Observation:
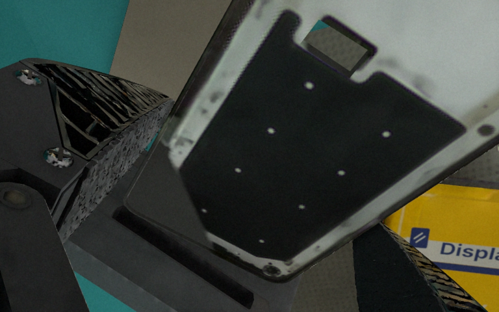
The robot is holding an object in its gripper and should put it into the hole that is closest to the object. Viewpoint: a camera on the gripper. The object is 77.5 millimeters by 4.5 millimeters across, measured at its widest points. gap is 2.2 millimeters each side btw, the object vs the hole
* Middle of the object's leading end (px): (203, 244)
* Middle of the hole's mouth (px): (185, 257)
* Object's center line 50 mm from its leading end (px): (263, 184)
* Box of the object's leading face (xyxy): [127, 205, 272, 282]
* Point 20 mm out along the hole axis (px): (201, 240)
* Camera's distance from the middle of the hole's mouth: 21.5 cm
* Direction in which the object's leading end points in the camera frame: [-0.48, 0.56, 0.68]
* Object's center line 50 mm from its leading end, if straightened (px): (262, 186)
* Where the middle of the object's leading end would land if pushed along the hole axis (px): (176, 272)
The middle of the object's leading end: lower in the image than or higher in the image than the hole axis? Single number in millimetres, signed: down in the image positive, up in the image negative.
8.5
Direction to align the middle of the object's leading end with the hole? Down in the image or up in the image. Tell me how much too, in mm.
Up, 8.5 mm
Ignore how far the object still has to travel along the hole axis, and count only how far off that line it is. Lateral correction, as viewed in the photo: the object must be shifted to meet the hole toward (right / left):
Right
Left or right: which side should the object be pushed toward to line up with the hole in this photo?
right
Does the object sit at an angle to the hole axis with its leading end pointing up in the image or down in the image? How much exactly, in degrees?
Down, 1°
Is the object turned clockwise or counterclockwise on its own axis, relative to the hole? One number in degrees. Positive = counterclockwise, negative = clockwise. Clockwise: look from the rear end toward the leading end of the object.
9
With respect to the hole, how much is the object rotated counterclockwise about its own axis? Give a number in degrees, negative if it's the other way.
9
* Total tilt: 1°
